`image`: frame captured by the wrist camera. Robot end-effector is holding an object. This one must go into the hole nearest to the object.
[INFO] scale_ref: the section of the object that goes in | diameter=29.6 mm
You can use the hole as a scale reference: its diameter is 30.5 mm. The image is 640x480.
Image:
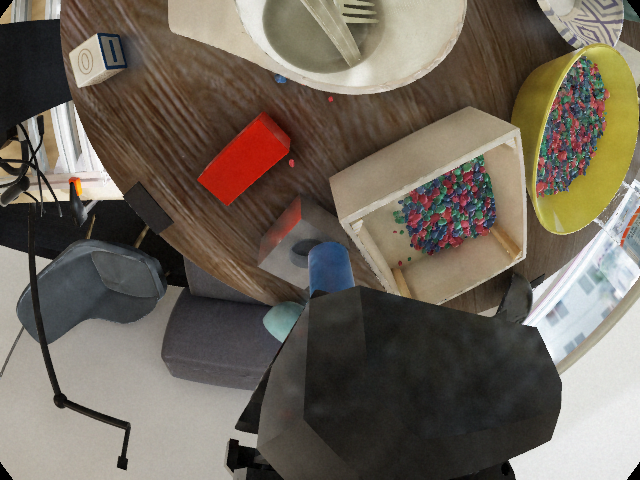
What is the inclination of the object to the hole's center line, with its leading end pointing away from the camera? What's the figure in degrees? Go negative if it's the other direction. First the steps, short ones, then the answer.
If it were straight, the object would be seen about 42° from end-on
It's seen about 45° from end-on
Its rear end leans 45 - 42 = 3° farther from the camera, so its leading end points closer to the camera
Answer: -3
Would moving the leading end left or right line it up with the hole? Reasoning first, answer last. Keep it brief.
Leading end at (328, 256), hole at (308, 254)
Gap along the axis ≈ 9.9 mm
Pushed straight in, it lands at (326, 247)
Its miss has a component of 19.1 px right
Scale that way ≈ 1.32 px/mm
Offset = 19.1 / 1.32 = 14.5 mm
Answer: Left
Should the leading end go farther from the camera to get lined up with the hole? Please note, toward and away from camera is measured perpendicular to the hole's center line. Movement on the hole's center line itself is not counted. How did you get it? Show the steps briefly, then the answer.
Leading end at (328, 256), hole at (308, 254)
Gap along the axis ≈ 9.9 mm
Pushed straight in, it lands at (326, 247)
Its miss has a component of 4.5 px closer to the camera
Scale that way ≈ 1.0 px/mm
Offset = 4.5 / 1.0 = 4.5 mm
Answer: Yes
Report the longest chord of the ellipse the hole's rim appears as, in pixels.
40
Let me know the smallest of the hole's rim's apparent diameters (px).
30
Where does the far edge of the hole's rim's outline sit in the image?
(310, 268)
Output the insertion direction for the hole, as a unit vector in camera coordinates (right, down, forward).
[-0.08, -0.62, 0.78]
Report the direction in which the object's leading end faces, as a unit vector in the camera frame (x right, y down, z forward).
[-0.07, -0.66, 0.75]
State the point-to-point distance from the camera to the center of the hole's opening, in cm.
20.5 cm
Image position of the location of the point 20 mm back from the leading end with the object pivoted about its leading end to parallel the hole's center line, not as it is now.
(331, 276)
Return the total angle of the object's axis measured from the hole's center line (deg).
3
